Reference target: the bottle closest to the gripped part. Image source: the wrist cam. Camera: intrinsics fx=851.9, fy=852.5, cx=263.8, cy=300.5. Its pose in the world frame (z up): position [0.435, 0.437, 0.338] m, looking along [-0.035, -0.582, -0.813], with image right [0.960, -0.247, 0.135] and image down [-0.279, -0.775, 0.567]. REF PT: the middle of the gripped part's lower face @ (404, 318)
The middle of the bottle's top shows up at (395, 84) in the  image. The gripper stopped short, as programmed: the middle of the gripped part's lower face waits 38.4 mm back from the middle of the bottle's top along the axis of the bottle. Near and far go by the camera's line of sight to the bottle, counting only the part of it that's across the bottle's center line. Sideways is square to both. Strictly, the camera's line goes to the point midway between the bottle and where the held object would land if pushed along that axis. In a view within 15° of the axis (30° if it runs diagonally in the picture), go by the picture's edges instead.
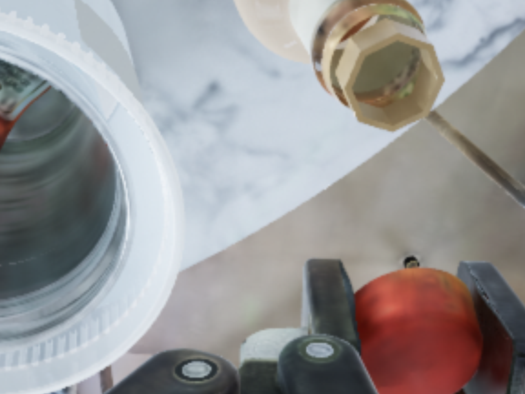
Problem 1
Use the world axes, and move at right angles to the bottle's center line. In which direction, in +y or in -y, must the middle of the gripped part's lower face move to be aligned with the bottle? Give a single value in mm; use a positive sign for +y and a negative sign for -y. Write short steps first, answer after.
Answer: Move right ≈ 20.8 mm, along [0.96, 0.28, 0.00]
Move away from the camera ≈ -24.3 mm, along [0.28, -0.96, 0.00]
y: 20.8 × 0.28 + -24.3 × -0.96 = 29.2 mm
Final answer: +29.2
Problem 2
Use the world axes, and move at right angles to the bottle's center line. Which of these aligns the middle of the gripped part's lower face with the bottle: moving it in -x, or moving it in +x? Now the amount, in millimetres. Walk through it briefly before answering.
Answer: Move right ≈ 20.8 mm, along [0.96, 0.28, 0.00]
Move away from the camera ≈ -24.3 mm, along [0.28, -0.96, 0.00]
x: 20.8 × 0.96 + -24.3 × 0.28 = 13.2 mm
Final answer: 13.2 mm +x
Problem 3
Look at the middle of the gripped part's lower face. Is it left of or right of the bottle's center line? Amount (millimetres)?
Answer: 20.8 mm left
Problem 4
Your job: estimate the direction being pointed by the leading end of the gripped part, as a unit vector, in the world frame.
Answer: [0.10, 0.04, -0.99]
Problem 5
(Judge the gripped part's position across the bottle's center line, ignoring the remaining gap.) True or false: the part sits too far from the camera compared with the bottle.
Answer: True
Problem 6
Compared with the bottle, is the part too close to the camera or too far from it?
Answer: Too far
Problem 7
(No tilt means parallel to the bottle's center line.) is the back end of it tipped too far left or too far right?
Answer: left
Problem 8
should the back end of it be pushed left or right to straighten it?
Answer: right
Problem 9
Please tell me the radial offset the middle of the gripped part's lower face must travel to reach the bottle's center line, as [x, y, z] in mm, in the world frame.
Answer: [13.2, 29.1, 0.0]
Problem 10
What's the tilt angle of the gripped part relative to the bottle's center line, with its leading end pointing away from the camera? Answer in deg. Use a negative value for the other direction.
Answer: -1
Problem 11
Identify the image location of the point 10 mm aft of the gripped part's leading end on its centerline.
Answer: (414, 353)
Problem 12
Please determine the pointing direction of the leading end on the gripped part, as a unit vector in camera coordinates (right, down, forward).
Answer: [-0.05, -0.62, 0.78]
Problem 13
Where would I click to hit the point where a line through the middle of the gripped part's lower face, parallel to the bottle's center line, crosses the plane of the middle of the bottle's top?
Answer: (359, 219)
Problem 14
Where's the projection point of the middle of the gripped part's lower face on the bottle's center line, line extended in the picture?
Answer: (454, 165)
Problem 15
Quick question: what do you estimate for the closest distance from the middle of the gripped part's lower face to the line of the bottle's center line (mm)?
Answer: 32.0
